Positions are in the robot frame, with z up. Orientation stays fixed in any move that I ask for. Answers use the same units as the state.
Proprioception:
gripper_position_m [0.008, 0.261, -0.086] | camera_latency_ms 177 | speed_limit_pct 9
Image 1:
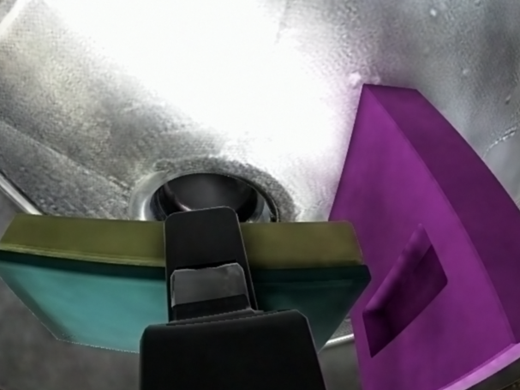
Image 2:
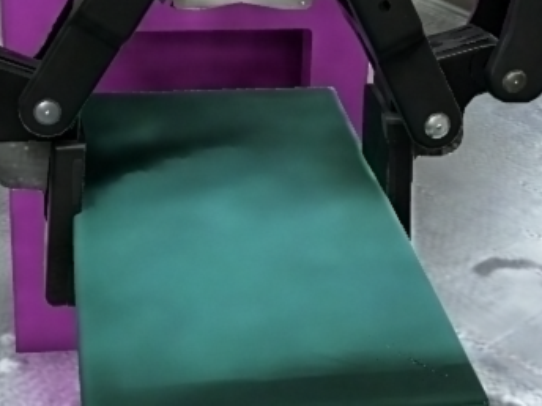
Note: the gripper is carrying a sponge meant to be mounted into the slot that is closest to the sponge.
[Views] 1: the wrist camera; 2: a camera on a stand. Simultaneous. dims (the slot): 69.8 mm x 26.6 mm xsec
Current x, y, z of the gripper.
[0.008, 0.261, -0.086]
